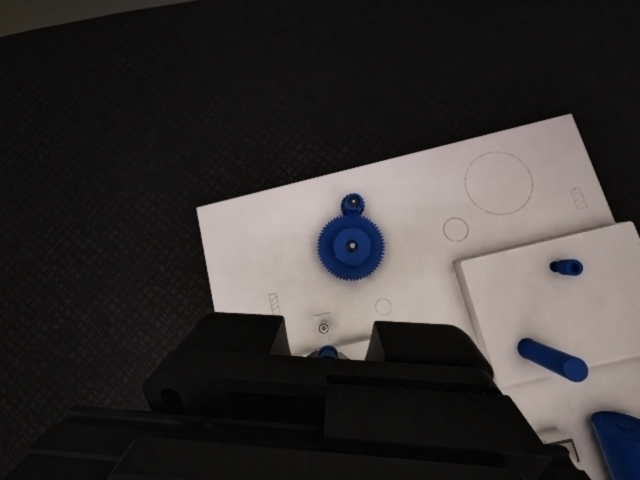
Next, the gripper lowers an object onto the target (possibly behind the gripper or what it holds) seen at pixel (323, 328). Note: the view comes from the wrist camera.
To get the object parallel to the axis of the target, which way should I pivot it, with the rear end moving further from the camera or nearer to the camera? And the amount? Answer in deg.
Hard to tell from this view: somewhere between 34° nearer and 11° further. A closer look or another angle would help.
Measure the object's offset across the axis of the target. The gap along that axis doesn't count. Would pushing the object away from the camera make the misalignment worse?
Yes
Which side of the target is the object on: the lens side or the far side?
the far side
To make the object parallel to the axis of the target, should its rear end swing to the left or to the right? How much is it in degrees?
Unclear from this view: somewhere between 25° left and 20° right. I'd look again from closer, or from another side.
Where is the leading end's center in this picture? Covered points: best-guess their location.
(328, 355)
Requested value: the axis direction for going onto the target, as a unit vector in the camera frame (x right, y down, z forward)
[0.05, 0.10, 0.99]
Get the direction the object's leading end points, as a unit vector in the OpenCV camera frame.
[0.05, 0.07, 1.00]
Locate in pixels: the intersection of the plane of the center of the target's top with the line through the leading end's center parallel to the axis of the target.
(328, 339)
